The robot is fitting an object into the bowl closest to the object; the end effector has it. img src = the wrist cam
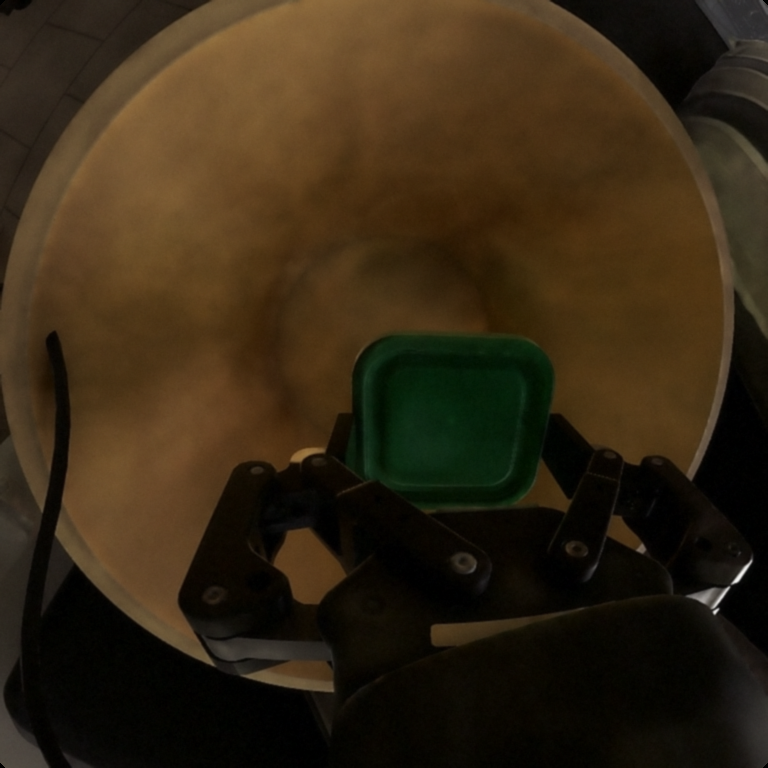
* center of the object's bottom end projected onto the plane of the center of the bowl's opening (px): [442, 415]
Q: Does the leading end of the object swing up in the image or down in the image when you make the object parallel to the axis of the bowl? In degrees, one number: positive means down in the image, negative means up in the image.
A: +2
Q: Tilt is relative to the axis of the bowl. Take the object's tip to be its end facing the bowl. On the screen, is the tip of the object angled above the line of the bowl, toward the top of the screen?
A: Yes
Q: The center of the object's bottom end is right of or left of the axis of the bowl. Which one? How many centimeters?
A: right, 0.55 cm
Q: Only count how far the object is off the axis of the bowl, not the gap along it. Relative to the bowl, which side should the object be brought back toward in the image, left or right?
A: Left
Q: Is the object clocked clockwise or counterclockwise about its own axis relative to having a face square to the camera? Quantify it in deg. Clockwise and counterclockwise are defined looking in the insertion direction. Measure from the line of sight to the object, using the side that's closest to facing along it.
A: clockwise, 17°
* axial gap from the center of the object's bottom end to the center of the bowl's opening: 1.11 cm
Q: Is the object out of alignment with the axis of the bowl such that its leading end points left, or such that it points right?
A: right
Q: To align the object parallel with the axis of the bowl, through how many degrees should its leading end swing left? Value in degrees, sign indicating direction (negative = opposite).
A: +13
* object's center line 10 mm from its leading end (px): [453, 434]
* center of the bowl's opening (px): [432, 389]
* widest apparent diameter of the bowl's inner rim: 478 px
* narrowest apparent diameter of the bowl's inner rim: 453 px
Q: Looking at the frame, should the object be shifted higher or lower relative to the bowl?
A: Higher
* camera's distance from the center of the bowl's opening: 16.8 cm
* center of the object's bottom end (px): [450, 424]
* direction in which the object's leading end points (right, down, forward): [0.06, -0.33, 0.94]
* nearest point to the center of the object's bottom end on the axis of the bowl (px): [440, 397]
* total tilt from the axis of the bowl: 13°
